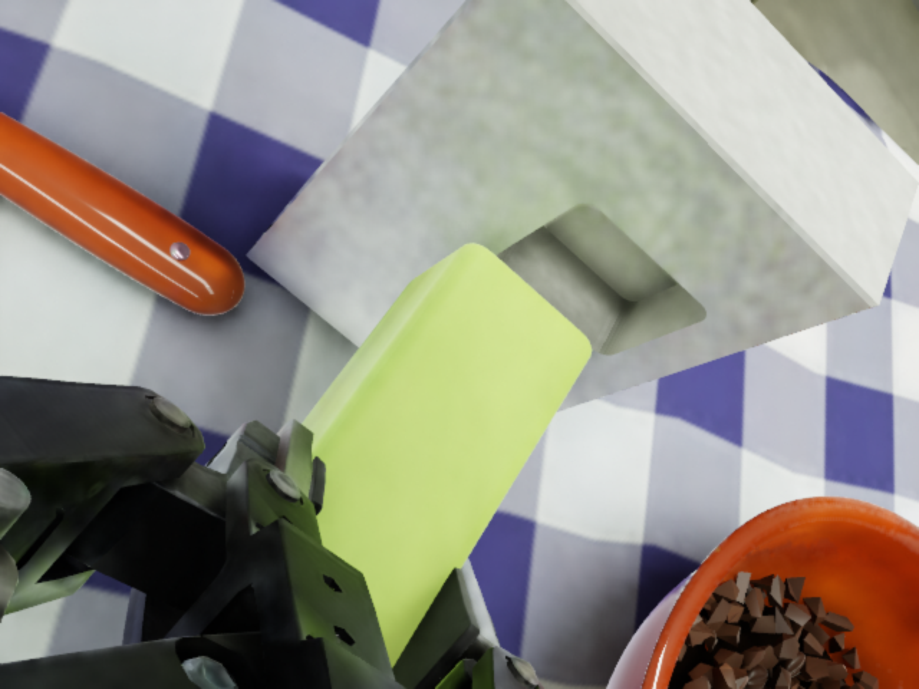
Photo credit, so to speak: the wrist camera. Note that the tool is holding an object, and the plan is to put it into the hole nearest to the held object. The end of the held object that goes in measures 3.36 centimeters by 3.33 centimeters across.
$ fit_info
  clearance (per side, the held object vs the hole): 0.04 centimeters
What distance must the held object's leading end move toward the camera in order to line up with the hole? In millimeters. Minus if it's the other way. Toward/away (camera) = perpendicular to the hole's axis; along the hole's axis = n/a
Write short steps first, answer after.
Leading end at (502, 308), hole at (596, 286)
Gap along the axis ≈ 9.5 mm
Pushed straight in, it lands at (521, 276)
Its miss has a component of 28.2 px away from the camera
Scale that way ≈ 2.86 px/mm
Offset = 28.2 / 2.86 = 9.9 mm
So: 9.9
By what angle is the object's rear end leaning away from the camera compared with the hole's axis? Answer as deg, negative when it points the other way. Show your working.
Leading end at (502, 308)
50 mm back along its center line: (365, 506)
If it were straight, that would be at (381, 508)
The difference has a component of 7.7 px away from the camera
At about 1.77 px/mm, that's 7.7 / 1.77 = 4.4 mm
Its rear end leans asin(4.4 / 50) = 5° that way, so its leading end points toward the camera
So: 5
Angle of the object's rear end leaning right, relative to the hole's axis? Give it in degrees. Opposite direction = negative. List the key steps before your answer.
Leading end at (502, 308)
50 mm back along its center line: (365, 506)
If it were straight, that would be at (381, 508)
The difference has a component of 15.4 px left
At about 5.48 px/mm, that's 15.4 / 5.48 = 2.8 mm
Its rear end leans asin(2.8 / 50) = 3° that way, so its leading end points right
So: -3
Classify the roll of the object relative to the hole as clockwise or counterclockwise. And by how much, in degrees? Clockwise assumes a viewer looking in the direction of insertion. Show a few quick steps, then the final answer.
Across its leading end, its midline runs from (443, 257) to (558, 358)
Matched to the hole, that would run from (444, 256) to (557, 358)
So it's rolled about 2° counterclockwise
So: counterclockwise, 2°
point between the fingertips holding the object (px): (344, 526)
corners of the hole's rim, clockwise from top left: (490, 258), (586, 197), (714, 316), (603, 359)
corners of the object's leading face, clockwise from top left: (413, 277), (478, 233), (601, 343), (521, 371)
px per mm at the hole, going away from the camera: 3.0
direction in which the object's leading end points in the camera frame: [0.52, -0.75, 0.41]
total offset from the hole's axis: 17.4 mm
